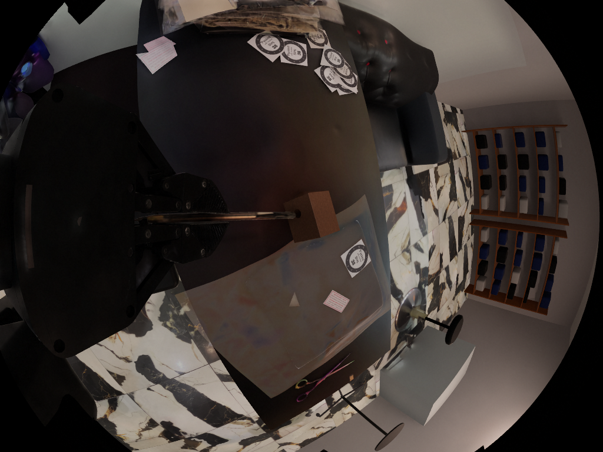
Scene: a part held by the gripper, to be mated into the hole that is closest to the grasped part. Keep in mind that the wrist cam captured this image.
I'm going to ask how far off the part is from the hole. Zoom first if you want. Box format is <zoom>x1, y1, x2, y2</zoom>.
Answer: <zoom>250, 160, 350, 260</zoom>
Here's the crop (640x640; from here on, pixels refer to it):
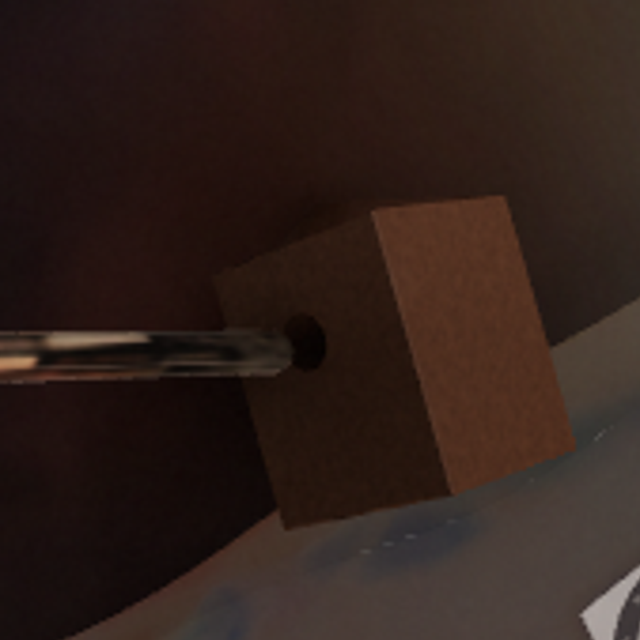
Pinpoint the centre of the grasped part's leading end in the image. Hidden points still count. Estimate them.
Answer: (284, 351)
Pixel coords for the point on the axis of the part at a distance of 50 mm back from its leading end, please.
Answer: (39, 357)
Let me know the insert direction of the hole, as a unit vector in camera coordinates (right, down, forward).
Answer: [0.65, -0.18, 0.74]
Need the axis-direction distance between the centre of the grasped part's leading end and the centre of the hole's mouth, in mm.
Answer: 8.4 mm
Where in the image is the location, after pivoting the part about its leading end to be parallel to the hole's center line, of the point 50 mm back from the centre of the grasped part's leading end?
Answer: (68, 399)
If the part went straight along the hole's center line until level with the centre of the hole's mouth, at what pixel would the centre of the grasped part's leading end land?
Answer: (314, 344)
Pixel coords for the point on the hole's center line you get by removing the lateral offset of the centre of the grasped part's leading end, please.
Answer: (273, 348)
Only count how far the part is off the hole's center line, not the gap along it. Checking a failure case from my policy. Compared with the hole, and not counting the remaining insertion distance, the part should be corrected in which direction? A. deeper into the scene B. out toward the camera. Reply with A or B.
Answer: A
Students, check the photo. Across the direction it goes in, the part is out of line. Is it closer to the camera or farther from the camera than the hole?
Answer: Closer
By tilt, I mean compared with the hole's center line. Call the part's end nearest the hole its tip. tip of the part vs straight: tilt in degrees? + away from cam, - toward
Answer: -7.4°
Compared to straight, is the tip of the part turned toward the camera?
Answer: Yes
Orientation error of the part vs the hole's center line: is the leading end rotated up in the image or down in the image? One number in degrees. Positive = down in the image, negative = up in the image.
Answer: +8.7
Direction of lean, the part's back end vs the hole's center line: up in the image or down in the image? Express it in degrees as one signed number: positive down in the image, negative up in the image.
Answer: -8.7
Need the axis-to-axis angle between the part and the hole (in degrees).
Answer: 11.4°
